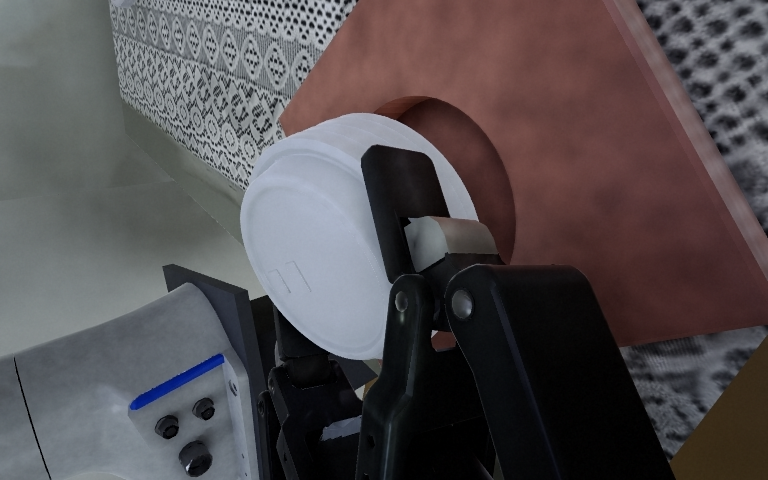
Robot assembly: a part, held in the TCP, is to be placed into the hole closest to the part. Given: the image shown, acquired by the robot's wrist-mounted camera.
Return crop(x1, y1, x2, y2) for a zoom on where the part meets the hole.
crop(190, 0, 650, 460)
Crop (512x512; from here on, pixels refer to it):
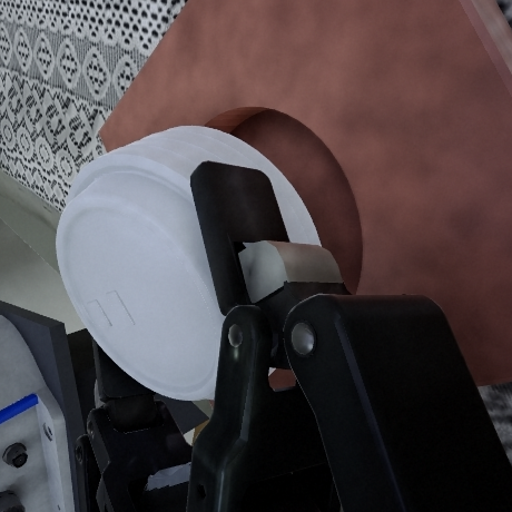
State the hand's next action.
Tilt the part's tail end 15.6° up in the image and 3.3° away from the camera, pivoting on its leading end. Move the part 7 mm towards the camera. Then push it straight in.
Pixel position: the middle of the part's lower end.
[213, 248]
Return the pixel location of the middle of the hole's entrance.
[248, 238]
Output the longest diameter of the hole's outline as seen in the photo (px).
253 px
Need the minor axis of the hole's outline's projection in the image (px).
187 px
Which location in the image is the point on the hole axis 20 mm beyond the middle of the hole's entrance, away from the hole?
[205, 249]
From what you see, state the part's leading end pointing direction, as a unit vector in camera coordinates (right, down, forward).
[0.58, -0.46, 0.67]
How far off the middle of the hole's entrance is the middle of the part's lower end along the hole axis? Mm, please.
11 mm
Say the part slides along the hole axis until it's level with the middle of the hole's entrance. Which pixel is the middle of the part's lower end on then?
[235, 242]
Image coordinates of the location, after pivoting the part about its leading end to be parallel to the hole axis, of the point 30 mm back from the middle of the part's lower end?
[140, 267]
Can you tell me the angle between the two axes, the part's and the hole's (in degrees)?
16.0°
